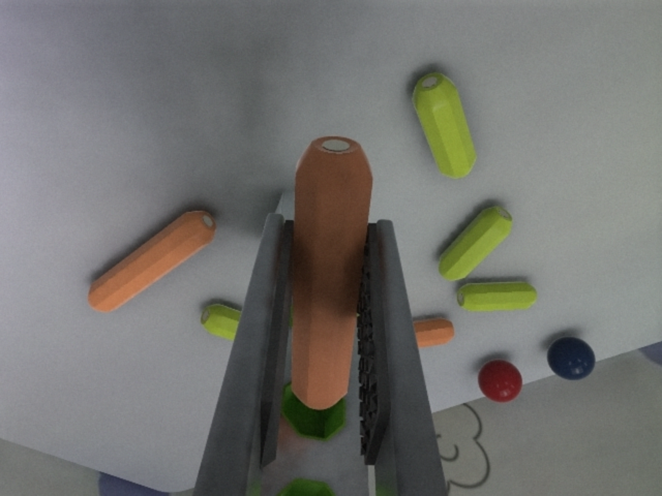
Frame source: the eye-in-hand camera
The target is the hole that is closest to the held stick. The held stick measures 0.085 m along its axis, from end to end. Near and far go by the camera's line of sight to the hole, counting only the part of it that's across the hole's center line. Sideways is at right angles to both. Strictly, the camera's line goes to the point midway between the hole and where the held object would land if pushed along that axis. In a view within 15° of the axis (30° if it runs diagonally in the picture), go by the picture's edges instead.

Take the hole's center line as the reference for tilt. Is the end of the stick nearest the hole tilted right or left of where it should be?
right

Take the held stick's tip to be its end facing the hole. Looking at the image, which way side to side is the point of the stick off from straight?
Right

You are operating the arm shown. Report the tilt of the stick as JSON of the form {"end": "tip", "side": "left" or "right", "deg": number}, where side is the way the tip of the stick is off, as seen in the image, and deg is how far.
{"end": "tip", "side": "right", "deg": 20}

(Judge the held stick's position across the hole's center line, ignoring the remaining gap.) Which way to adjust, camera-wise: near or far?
Near.
